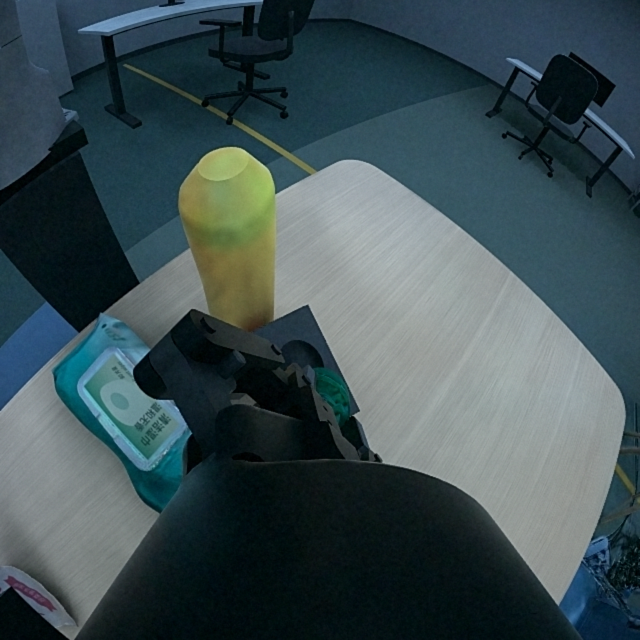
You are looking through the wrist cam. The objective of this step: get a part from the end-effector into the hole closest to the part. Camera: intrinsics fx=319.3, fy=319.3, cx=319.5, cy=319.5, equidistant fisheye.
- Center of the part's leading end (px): (323, 394)
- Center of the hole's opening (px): (300, 366)
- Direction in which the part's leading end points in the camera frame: [0.04, -0.07, 1.00]
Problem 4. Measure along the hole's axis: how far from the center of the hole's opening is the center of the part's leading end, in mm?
Can't tell exactly from nearly end-on: roughly 29 to 53 mm. A look from the side would settle it.
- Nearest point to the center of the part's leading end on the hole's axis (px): (305, 374)
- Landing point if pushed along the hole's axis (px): (316, 383)
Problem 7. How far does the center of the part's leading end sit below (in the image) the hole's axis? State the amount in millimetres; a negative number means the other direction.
13
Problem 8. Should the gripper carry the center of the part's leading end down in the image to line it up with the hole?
No
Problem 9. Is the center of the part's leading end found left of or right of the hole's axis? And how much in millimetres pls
11 mm right
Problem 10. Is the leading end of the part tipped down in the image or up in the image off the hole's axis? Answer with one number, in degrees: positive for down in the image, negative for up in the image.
-4
